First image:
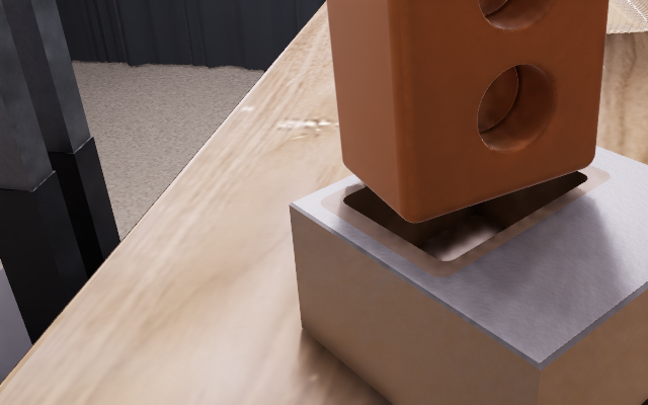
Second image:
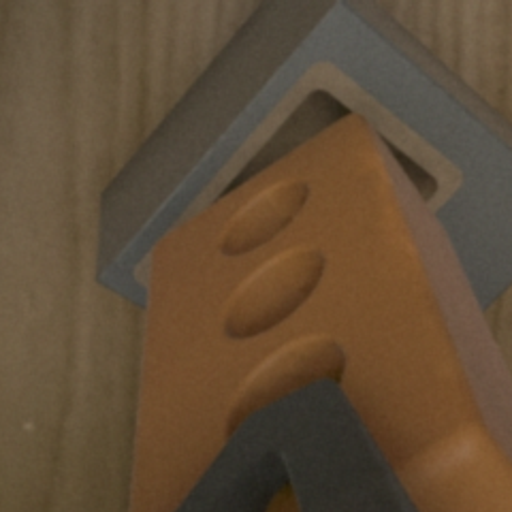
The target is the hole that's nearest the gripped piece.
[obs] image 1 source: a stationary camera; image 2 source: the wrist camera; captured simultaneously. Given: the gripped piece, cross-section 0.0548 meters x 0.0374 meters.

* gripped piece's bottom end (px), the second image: (301, 236)
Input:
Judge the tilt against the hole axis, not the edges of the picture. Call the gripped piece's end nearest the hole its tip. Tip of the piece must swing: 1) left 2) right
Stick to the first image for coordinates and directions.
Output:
1
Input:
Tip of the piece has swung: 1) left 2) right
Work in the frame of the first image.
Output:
2
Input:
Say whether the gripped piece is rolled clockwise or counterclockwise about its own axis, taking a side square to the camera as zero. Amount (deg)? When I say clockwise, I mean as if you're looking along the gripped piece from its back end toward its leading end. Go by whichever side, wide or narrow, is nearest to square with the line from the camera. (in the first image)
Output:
counterclockwise, 33 degrees
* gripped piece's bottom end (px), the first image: (464, 169)
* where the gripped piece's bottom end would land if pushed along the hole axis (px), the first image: (463, 187)
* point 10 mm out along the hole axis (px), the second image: (307, 248)
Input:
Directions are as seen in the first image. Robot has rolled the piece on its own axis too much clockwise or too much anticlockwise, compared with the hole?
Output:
clockwise
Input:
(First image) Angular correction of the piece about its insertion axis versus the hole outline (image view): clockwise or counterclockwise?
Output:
counterclockwise
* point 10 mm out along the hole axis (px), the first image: (467, 155)
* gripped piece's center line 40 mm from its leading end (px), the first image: (463, 17)
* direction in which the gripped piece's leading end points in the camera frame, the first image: [0.10, 0.87, 0.49]
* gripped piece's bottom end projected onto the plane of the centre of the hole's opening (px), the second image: (298, 224)
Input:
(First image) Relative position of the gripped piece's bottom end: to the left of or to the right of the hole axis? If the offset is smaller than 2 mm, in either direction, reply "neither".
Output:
neither
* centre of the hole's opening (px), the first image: (466, 188)
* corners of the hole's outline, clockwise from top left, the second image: (317, 83), (443, 184), (286, 348), (154, 268)
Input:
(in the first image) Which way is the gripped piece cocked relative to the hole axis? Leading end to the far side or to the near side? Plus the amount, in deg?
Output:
near side, 2 degrees
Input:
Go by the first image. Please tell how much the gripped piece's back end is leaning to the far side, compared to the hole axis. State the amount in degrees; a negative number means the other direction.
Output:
2
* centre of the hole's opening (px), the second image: (301, 226)
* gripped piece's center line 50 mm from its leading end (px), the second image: (324, 364)
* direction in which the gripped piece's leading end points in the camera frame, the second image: [-0.20, -0.52, 0.83]
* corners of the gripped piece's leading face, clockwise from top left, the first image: (343, 169), (507, 121), (595, 169), (410, 229)
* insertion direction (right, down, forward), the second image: [-0.24, -0.55, 0.80]
